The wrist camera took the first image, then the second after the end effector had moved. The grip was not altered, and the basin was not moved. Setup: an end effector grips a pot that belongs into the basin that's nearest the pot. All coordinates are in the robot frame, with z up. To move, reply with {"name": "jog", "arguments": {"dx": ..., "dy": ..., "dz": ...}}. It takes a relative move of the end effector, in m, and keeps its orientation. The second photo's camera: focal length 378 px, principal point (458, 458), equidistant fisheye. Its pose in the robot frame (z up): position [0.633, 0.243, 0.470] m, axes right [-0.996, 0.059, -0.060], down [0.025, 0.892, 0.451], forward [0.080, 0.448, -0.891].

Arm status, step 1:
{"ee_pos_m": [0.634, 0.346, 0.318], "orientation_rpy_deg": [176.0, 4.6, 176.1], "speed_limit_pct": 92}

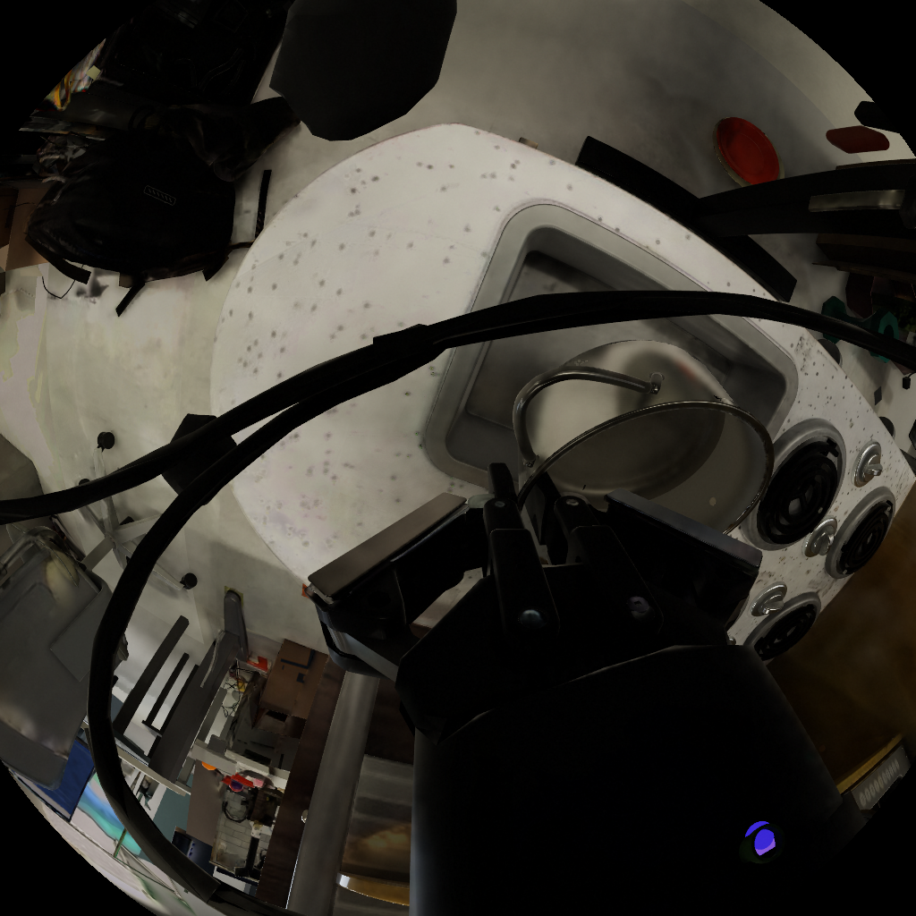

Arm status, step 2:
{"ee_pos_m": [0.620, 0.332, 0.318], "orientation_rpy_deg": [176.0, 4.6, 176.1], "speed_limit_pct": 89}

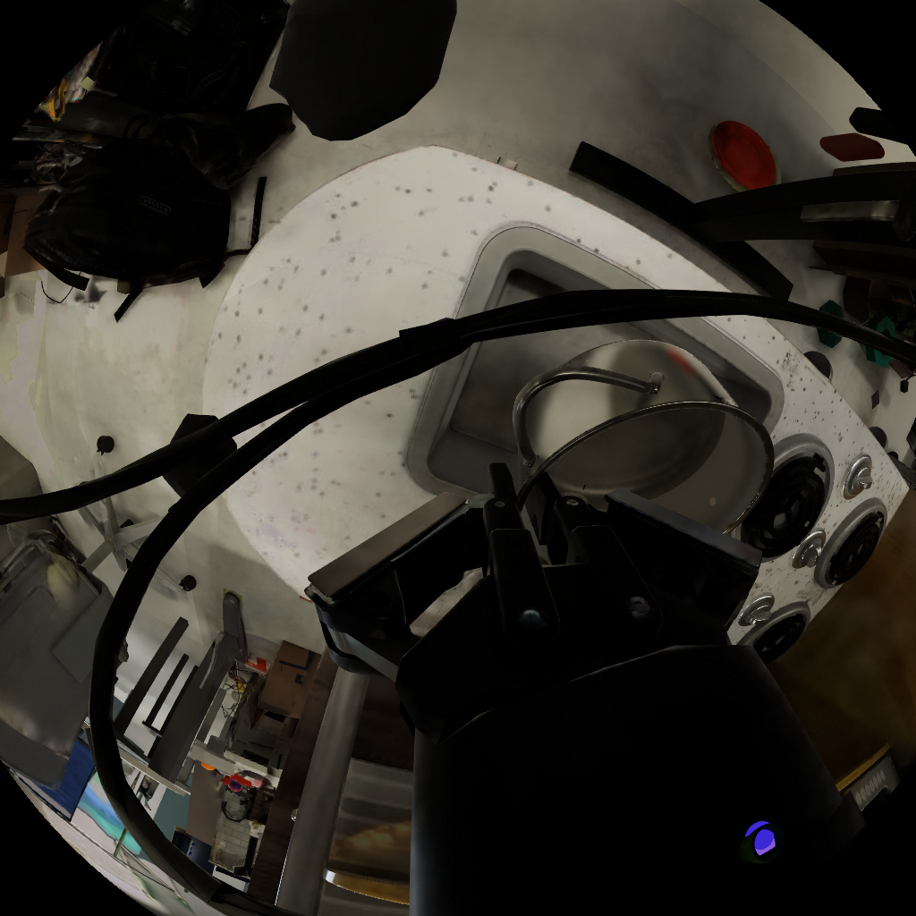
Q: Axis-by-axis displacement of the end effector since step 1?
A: [-0.014, -0.014, 0.000]

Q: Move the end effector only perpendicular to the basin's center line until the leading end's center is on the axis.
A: {"name": "jog", "arguments": {"dx": -0.015, "dy": 0.020, "dz": 0.000}}

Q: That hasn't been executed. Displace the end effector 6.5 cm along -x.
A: {"name": "jog", "arguments": {"dx": -0.065, "dy": 0.000, "dz": 0.000}}
